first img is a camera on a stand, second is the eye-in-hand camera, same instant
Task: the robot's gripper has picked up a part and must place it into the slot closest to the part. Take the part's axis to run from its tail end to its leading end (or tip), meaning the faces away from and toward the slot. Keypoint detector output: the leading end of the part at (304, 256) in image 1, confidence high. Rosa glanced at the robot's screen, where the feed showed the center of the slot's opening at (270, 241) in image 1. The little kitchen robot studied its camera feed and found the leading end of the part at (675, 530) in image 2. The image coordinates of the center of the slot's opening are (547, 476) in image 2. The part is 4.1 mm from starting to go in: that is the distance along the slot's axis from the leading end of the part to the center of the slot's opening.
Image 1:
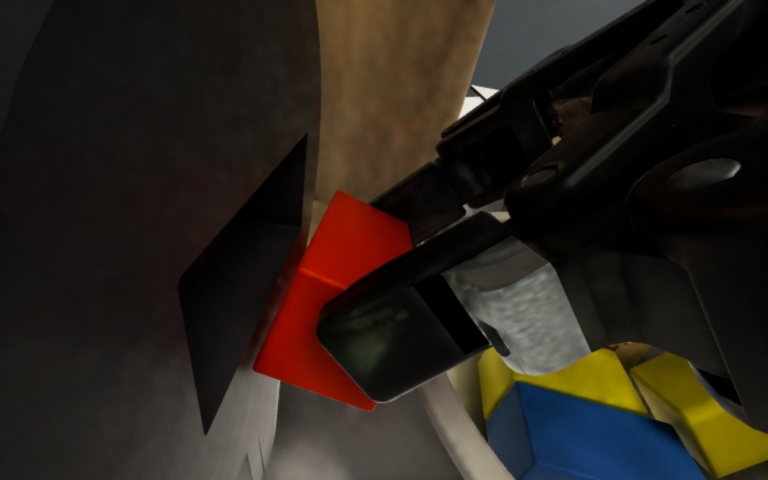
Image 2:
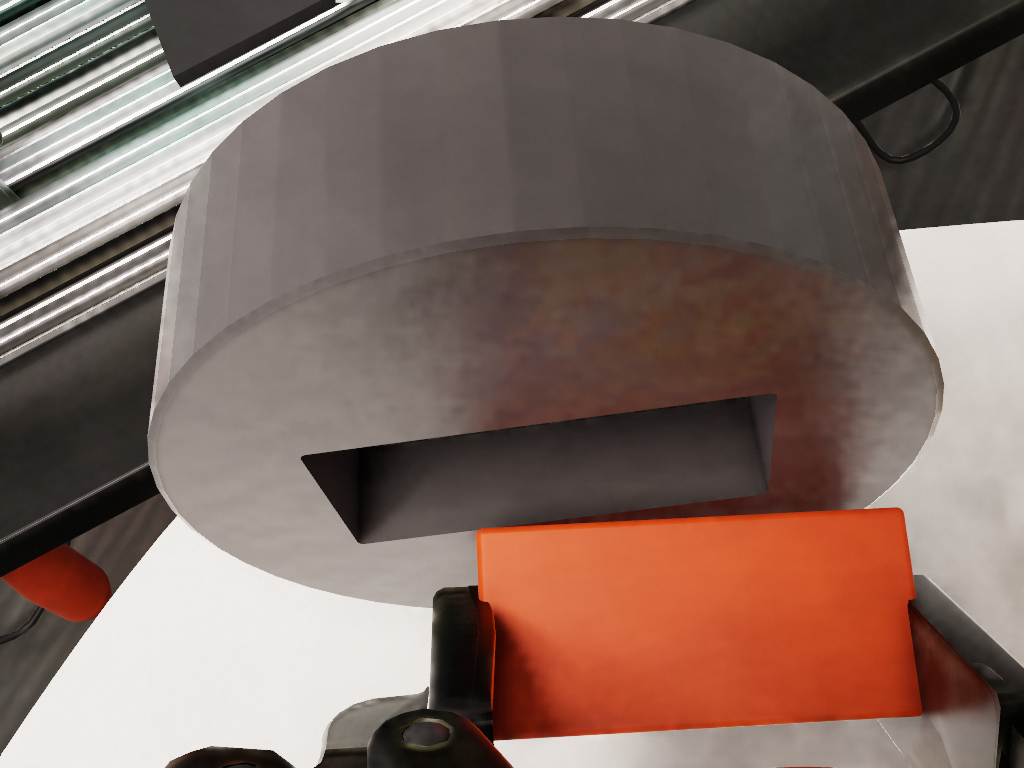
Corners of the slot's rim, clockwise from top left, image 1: (307, 131), (301, 229), (204, 438), (176, 281)
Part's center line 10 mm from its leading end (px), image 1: (338, 271)
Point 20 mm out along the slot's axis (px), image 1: (367, 257)
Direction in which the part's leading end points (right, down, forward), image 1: [-0.89, -0.41, -0.18]
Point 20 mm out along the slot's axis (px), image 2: (560, 612)
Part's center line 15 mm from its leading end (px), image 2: (685, 634)
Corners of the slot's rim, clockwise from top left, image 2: (298, 455), (777, 392), (768, 493), (359, 544)
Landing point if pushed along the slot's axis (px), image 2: (672, 505)
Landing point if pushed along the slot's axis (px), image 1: (289, 254)
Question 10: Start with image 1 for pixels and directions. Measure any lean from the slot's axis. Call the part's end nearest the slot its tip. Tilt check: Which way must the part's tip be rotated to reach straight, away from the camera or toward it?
The tip must be rotated 7° away from the camera.
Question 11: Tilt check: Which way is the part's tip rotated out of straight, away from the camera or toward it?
The tip is rotated 7° toward the camera.
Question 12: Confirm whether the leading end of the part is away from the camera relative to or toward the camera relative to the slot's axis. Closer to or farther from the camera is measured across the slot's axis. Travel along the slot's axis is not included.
Away
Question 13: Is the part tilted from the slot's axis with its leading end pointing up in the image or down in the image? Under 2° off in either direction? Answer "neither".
Up
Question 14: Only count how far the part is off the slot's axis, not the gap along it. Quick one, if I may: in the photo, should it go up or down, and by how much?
Up, 2.2 mm
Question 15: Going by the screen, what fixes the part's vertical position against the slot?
Bring it higher
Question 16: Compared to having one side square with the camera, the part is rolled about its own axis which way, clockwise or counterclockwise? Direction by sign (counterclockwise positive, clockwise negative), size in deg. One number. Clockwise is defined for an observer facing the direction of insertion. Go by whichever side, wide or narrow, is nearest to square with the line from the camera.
28
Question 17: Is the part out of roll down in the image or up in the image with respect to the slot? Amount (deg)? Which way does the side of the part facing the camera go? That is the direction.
9° up
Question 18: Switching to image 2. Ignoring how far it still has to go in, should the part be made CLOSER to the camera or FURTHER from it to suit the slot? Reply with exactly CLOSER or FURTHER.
CLOSER
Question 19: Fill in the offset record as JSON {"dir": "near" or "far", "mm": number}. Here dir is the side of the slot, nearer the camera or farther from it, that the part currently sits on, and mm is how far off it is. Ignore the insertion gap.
{"dir": "far", "mm": 14.4}
